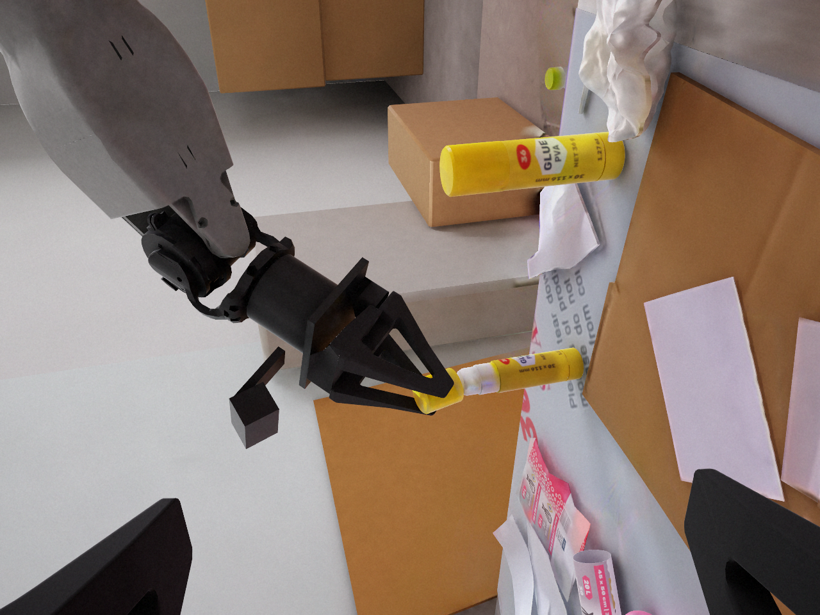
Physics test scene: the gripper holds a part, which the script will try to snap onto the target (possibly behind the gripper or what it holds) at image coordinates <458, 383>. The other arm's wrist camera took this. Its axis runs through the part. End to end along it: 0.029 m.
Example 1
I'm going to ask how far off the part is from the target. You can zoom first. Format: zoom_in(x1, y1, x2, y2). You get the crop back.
zoom_in(380, 330, 480, 430)
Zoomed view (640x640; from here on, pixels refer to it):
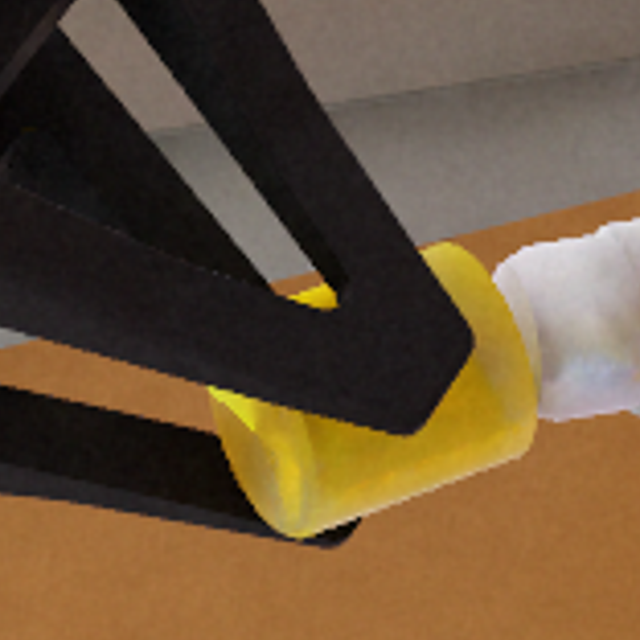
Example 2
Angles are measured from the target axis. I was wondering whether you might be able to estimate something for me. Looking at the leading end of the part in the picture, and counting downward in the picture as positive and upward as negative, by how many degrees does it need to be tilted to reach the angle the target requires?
+9°
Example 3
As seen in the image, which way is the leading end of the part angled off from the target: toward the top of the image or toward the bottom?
top
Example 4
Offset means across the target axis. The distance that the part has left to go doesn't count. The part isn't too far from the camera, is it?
No, it isn't.
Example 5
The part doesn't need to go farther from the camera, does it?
Yes, it does.
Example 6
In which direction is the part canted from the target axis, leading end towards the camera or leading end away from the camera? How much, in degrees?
away, 9°
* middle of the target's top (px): (504, 340)
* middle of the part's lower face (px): (478, 350)
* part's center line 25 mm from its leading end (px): (286, 420)
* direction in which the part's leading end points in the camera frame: [0.89, -0.27, 0.37]
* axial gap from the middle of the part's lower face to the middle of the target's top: 5 mm
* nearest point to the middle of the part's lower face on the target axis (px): (461, 347)
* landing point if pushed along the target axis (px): (522, 342)
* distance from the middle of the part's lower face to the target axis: 7 mm
